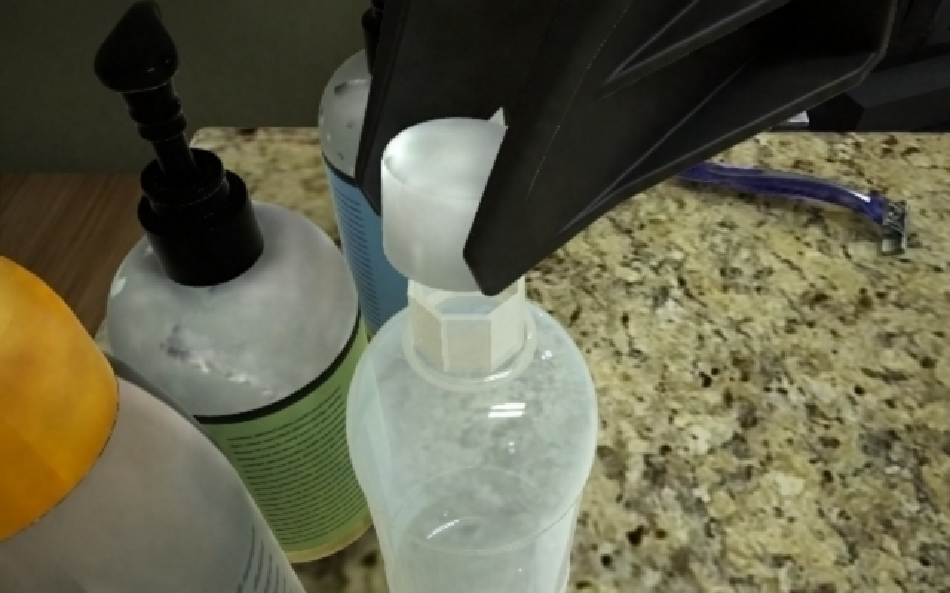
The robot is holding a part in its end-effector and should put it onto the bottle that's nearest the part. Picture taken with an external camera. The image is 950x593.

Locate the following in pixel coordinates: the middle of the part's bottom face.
[460, 243]
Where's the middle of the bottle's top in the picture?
[467, 276]
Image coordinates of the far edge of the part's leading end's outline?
[458, 202]
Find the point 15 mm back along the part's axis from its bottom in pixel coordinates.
[463, 173]
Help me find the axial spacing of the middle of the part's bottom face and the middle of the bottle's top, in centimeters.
0.4 cm
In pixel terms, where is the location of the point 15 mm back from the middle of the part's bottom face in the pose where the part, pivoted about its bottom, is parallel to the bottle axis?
[457, 181]
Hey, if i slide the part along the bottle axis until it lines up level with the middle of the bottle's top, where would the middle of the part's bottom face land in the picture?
[461, 260]
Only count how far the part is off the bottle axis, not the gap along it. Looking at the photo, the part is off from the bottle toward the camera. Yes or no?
No
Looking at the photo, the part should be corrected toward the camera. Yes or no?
Yes
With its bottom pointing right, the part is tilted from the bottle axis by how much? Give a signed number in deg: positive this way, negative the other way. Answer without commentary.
-4
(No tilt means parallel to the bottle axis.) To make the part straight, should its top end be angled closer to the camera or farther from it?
It should be angled closer to the camera.
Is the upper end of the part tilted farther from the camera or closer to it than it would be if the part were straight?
farther
